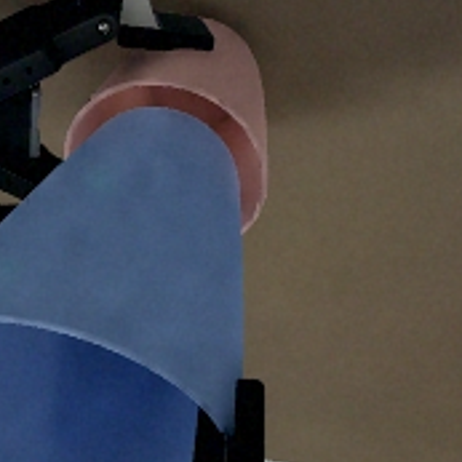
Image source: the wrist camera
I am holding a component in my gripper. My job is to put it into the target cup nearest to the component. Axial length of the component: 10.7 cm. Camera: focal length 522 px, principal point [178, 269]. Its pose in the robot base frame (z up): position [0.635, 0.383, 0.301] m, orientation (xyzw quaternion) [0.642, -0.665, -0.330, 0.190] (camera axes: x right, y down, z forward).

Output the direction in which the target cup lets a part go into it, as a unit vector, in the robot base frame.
[0.00, 0.00, -1.00]
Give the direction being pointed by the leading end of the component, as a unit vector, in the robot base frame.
[0.02, -0.04, -1.00]
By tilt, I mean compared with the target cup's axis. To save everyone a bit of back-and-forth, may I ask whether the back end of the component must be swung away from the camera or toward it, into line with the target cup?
Toward
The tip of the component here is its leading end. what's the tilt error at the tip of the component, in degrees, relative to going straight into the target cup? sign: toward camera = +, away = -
+1.9°
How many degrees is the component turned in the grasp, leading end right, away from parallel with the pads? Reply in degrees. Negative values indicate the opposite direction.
4.9
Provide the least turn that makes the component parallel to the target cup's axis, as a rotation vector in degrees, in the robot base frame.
[2, 1, 0]
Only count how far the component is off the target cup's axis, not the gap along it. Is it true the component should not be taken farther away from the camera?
No
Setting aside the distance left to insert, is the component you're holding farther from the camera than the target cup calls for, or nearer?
Nearer
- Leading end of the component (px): [164, 172]
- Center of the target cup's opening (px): [163, 179]
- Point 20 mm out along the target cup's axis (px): [152, 211]
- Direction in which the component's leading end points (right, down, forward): [0.21, -0.70, 0.69]
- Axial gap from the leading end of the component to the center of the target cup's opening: 2 mm
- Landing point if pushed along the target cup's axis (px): [165, 169]
